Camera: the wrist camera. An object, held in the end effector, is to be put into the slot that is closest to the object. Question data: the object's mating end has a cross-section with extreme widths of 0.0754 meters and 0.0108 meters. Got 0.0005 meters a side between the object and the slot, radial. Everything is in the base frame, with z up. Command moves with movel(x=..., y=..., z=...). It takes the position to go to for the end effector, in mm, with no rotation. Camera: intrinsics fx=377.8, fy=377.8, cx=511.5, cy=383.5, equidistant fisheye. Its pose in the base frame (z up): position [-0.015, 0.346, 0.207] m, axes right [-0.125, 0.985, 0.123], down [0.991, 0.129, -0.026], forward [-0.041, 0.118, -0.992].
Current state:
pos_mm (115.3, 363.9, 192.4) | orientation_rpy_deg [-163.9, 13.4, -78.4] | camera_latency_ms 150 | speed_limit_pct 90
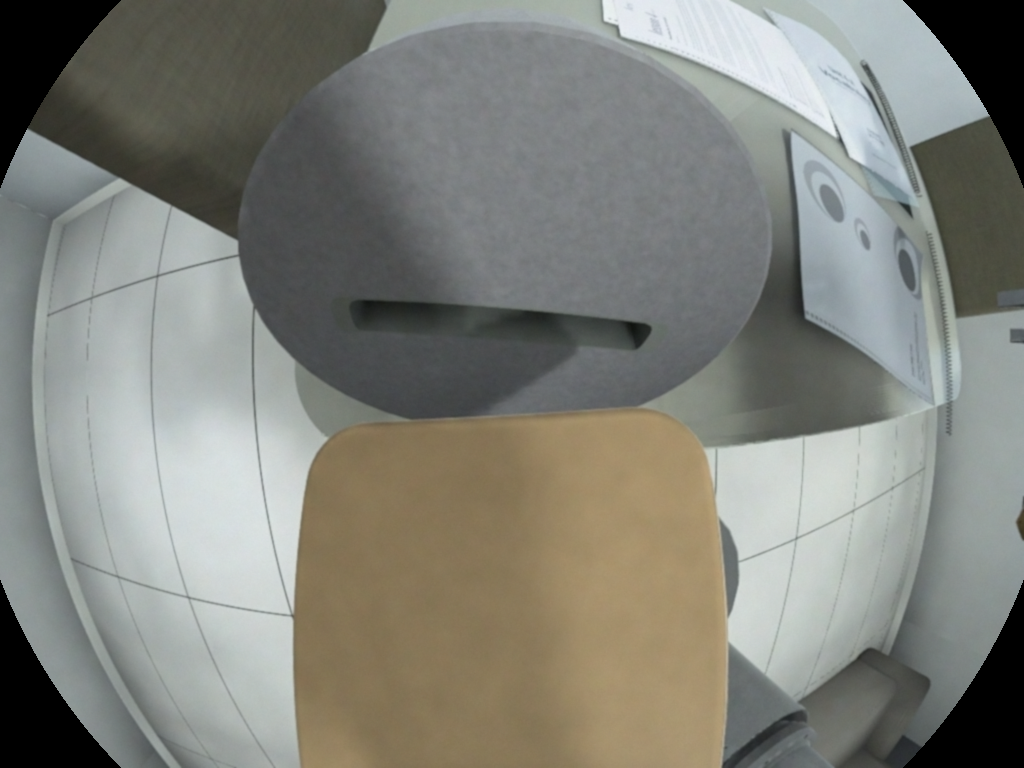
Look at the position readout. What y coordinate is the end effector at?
363.9

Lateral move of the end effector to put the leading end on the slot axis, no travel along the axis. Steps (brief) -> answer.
Now at (115.3, 363.9, 192.4)
Move by (3.1, 2.7, -5.8)
x: 115.3 + 3.1 = 118.4
y: 363.9 + 2.7 = 366.6
z: 192.4 - 5.8 = 186.6
Answer: movel(x=118.4, y=366.6, z=186.6)
